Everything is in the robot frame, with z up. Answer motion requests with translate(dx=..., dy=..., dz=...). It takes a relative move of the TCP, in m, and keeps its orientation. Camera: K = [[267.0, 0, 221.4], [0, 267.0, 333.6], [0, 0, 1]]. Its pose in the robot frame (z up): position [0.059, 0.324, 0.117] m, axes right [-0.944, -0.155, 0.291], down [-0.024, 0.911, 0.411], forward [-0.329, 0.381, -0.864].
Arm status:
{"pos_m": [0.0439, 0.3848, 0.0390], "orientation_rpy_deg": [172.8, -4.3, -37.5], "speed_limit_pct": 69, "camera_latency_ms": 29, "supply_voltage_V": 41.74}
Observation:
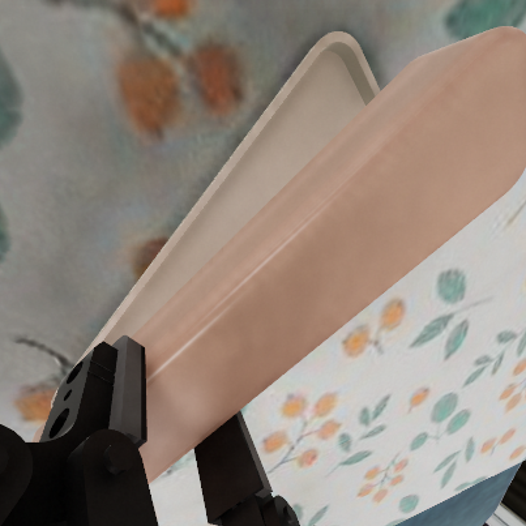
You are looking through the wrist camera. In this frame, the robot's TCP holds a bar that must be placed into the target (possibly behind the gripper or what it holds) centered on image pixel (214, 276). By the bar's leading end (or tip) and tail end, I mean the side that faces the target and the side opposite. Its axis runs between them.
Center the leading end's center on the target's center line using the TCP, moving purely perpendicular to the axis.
translate(dx=0.0002, dy=-0.0099, dz=0.0000)

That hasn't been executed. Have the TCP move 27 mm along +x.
translate(dx=0.0270, dy=0.0000, dz=0.0000)
